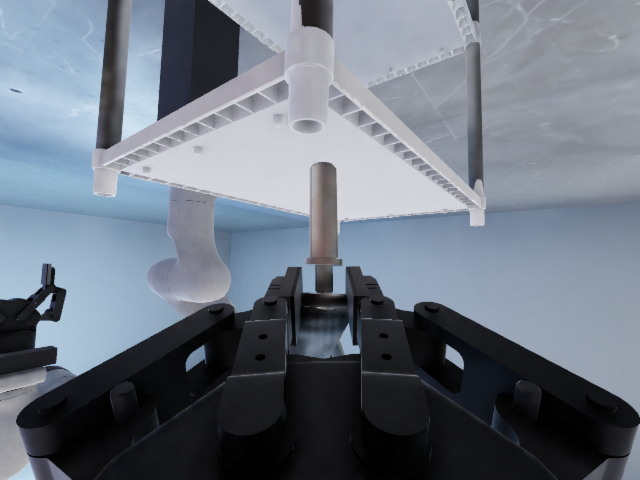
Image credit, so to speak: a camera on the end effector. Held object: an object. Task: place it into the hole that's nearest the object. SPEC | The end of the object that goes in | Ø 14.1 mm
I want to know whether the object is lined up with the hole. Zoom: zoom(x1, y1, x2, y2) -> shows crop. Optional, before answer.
zoom(270, 80, 450, 260)
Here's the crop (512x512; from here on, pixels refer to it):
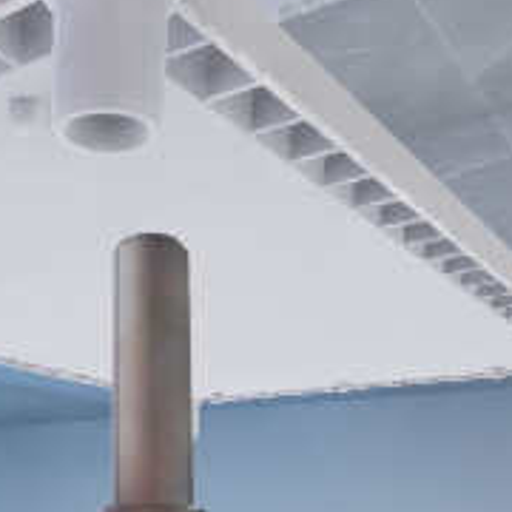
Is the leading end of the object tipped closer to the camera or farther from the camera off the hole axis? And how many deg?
closer, 2 deg
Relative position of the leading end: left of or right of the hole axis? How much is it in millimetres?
right, 8 mm
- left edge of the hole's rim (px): (65,132)
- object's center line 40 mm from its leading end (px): (145,463)
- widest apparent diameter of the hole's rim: 83 px
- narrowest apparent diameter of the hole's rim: 38 px
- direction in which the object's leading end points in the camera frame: [0.02, -1.00, 0.06]
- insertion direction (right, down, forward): [0.02, -1.00, 0.09]
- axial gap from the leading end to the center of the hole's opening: 20 mm
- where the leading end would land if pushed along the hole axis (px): (152,135)
